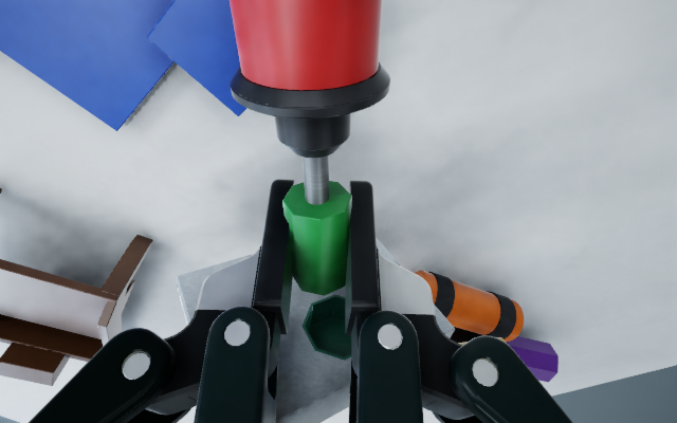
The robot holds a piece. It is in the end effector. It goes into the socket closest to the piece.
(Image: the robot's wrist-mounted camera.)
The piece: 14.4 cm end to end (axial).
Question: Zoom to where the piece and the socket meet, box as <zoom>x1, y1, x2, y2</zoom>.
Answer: <zoom>160, 100, 460, 400</zoom>
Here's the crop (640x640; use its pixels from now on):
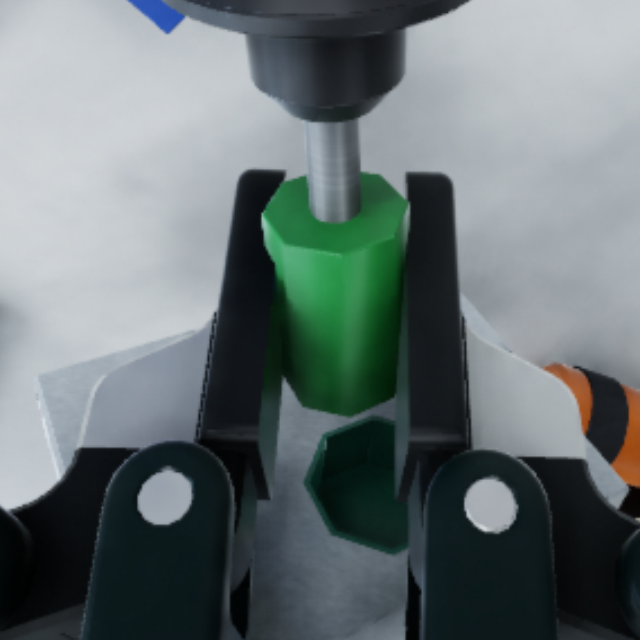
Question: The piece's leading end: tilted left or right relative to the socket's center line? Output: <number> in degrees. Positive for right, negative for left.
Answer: 8
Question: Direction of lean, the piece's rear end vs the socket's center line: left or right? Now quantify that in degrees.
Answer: left, 8°
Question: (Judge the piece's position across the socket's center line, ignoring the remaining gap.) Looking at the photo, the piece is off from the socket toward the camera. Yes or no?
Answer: No
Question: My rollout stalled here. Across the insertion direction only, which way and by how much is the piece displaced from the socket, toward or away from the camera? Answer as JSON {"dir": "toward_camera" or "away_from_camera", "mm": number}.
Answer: {"dir": "away_from_camera", "mm": 4.6}
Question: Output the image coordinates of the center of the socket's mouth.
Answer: x=382, y=479
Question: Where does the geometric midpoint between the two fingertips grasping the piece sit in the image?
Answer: x=345, y=210
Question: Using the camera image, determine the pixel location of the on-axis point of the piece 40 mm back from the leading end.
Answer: x=331, y=116
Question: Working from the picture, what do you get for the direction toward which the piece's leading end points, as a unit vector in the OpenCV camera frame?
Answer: [0.01, 0.78, 0.63]
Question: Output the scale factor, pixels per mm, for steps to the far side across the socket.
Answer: 5.9
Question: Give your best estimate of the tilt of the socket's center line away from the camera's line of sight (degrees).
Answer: 34°
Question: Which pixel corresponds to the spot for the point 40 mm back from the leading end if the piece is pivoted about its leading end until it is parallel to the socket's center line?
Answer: x=381, y=120
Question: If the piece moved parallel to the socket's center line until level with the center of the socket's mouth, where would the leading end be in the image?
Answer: x=333, y=443
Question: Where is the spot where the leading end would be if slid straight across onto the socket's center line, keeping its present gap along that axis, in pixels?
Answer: x=399, y=406
